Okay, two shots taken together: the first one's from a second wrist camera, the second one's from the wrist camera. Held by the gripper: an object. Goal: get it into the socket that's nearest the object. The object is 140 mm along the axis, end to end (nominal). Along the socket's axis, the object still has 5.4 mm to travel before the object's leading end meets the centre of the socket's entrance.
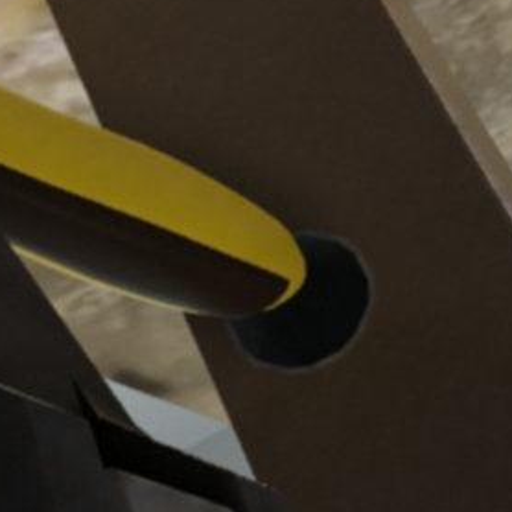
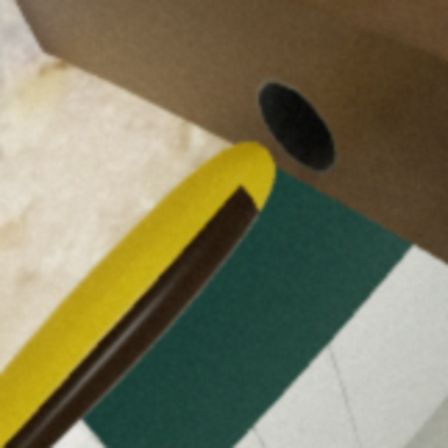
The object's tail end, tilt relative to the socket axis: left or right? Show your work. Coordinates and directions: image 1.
Leading end at (280, 283)
30 mm back along its center line: (89, 203)
If it were straight, that would be at (135, 182)
The difference has a component of 48.8 px left
At about 12.68 px/mm, that's 48.8 / 12.68 = 3.8 mm
Its tail end leans asin(3.8 / 30) = 7° that way, so its leading end points right
=> Left

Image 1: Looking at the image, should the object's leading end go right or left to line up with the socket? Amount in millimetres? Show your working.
Leading end at (280, 283), socket at (298, 301)
Gap along the axis ≈ 5.4 mm
Pushed straight in, it lands at (301, 298)
Its miss has a component of 3.4 px right
Scale that way ≈ 10.94 px/mm
Offset = 3.4 / 10.94 = 0.3 mm
=> Left, 0.3 mm

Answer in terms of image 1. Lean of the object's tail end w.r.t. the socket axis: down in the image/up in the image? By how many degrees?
Down, 1°
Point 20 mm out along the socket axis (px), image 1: (212, 241)
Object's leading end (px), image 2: (265, 153)
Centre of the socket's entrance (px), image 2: (296, 127)
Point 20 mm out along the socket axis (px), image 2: (176, 240)
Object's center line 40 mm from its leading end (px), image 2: (20, 416)
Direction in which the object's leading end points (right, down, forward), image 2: [0.68, -0.73, 0.01]
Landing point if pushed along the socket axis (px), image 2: (295, 125)
